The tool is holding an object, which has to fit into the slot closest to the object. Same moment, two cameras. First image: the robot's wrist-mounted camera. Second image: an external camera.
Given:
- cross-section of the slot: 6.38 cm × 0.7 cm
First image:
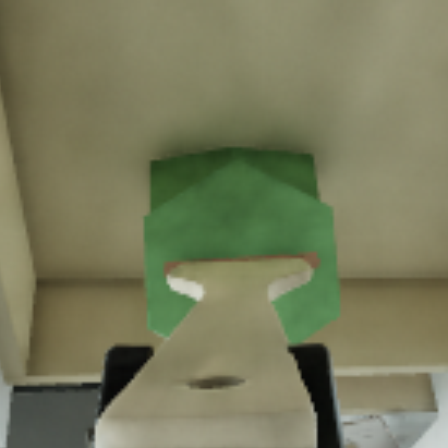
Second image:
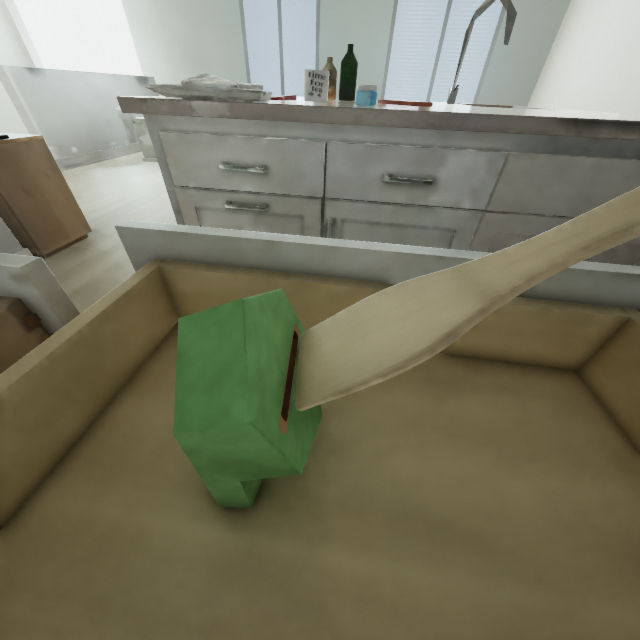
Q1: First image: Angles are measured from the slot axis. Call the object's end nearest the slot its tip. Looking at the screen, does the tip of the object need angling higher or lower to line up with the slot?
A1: Lower
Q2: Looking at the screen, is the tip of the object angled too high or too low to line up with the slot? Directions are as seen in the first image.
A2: Too high
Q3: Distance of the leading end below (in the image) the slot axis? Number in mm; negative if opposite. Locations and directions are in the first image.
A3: 0
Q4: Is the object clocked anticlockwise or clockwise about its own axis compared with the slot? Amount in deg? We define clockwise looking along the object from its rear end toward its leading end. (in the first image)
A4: Clockwise, 1 degree
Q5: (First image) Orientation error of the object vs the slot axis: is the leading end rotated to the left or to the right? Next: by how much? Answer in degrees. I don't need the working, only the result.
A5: Right, 2 degrees
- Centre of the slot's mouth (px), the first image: (242, 265)
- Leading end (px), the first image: (242, 263)
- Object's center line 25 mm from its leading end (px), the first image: (241, 267)
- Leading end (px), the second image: (298, 368)
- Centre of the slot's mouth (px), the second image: (291, 369)
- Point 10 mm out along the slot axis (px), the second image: (306, 366)
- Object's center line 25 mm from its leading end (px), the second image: (334, 351)
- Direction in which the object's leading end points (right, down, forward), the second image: [-0.84, 0.43, 0.32]
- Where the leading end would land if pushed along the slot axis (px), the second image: (291, 369)
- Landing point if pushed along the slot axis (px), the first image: (241, 264)
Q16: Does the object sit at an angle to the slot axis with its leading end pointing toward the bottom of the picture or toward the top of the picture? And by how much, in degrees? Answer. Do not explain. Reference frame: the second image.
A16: Down, 11 degrees
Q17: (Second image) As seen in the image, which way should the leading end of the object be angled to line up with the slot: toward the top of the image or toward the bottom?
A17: top
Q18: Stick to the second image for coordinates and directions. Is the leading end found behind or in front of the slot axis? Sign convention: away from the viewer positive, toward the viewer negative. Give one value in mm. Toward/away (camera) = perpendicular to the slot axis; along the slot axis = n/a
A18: 0
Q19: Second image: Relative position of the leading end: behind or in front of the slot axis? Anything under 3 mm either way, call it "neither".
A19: neither
